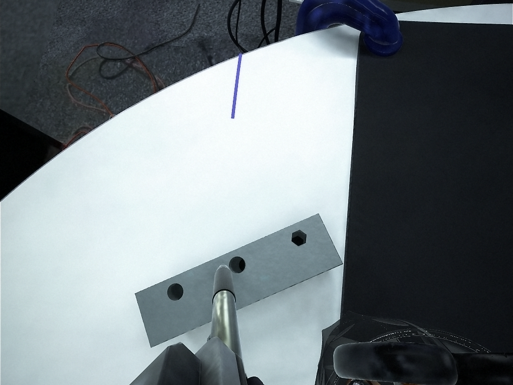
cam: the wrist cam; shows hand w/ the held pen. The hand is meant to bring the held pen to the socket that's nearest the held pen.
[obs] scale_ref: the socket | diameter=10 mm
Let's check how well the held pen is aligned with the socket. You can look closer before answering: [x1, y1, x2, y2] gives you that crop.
[170, 210, 270, 310]
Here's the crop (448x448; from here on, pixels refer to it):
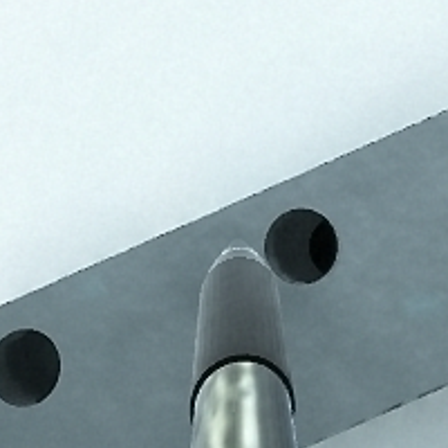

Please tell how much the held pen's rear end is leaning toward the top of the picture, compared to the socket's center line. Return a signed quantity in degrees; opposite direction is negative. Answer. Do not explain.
-11

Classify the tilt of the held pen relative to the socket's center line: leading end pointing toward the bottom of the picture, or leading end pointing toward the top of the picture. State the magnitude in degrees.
up, 11 deg

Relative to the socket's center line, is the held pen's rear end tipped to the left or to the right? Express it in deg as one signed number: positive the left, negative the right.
-12

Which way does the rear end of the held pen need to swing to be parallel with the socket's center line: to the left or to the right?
left

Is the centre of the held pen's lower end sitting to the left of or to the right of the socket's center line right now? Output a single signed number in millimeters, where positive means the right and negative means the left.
-7.3

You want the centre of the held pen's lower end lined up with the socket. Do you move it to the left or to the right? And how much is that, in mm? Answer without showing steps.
right, 7.3 mm
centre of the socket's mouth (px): (300, 246)
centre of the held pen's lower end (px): (237, 247)
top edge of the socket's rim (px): (301, 208)
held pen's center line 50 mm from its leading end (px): (241, 349)
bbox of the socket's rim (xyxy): [264, 208, 337, 284]
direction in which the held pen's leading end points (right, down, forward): [-0.11, 0.04, 0.99]

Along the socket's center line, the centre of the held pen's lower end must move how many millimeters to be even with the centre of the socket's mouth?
Can't tell exactly from nearly end-on: roughly 0 to 9 mm. A side view would help.
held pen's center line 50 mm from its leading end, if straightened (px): (130, 246)
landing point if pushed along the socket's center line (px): (247, 247)
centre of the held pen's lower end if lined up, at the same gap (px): (292, 246)
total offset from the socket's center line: 7.3 mm
